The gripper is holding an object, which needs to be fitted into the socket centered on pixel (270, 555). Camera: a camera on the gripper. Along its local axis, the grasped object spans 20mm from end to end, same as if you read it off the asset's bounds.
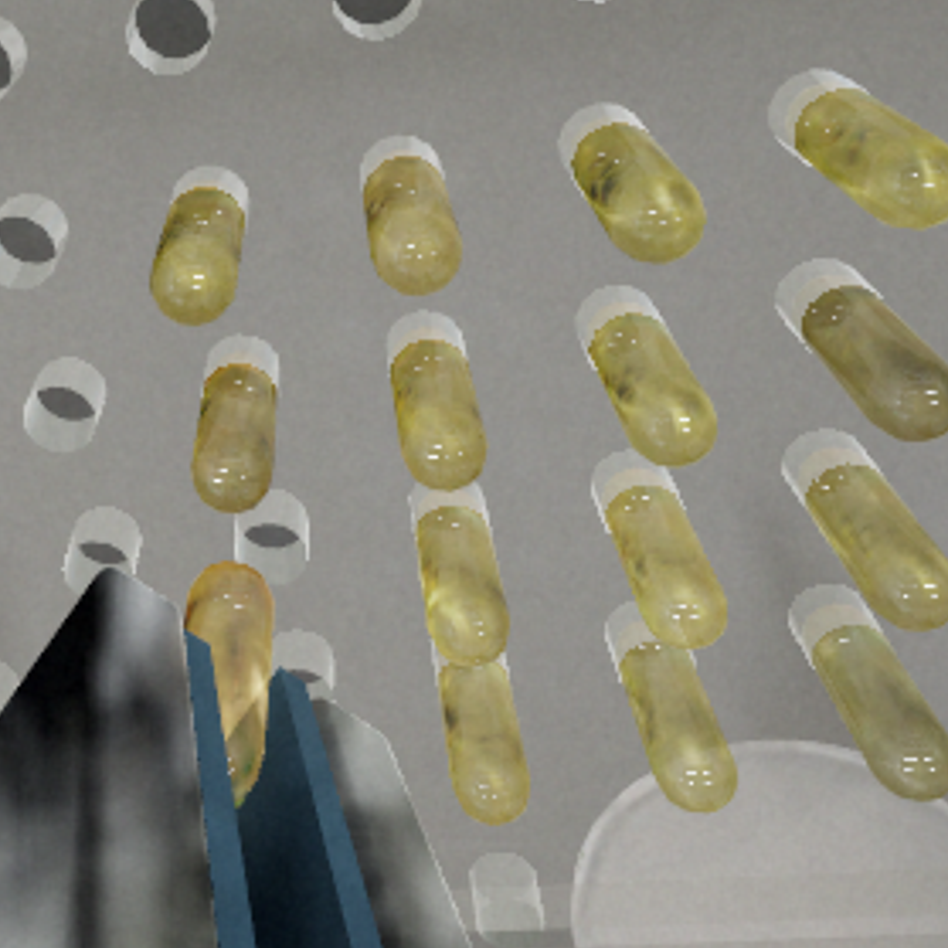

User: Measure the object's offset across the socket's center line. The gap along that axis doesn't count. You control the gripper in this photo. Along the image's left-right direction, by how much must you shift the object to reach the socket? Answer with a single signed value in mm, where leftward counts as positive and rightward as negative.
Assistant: -2.8 mm
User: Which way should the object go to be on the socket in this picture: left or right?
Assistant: right
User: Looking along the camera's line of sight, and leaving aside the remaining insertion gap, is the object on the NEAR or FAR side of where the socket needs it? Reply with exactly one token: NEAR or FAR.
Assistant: NEAR
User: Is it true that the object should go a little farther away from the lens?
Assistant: Yes
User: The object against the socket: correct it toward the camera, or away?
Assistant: away
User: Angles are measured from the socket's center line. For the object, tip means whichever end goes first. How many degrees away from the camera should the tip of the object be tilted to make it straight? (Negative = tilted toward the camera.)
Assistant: 4°
